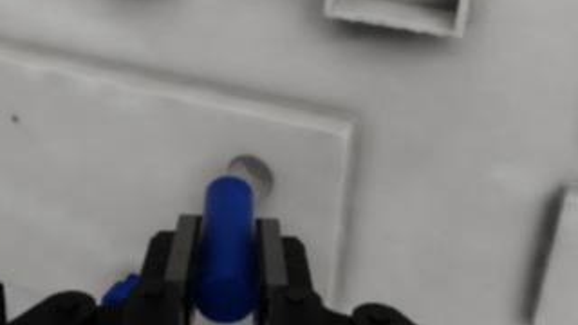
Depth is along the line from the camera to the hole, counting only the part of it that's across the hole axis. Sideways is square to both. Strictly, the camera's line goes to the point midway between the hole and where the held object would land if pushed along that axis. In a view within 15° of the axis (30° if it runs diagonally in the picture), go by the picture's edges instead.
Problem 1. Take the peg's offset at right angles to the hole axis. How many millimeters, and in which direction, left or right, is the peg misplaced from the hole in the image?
2 mm, left
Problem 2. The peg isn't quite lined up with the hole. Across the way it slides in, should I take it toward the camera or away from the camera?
toward
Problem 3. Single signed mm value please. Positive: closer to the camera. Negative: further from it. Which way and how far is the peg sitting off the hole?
-5
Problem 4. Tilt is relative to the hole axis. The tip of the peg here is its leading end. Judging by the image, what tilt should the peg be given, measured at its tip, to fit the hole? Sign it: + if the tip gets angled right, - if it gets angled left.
20°
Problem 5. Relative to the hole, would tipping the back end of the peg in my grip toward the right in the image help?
No
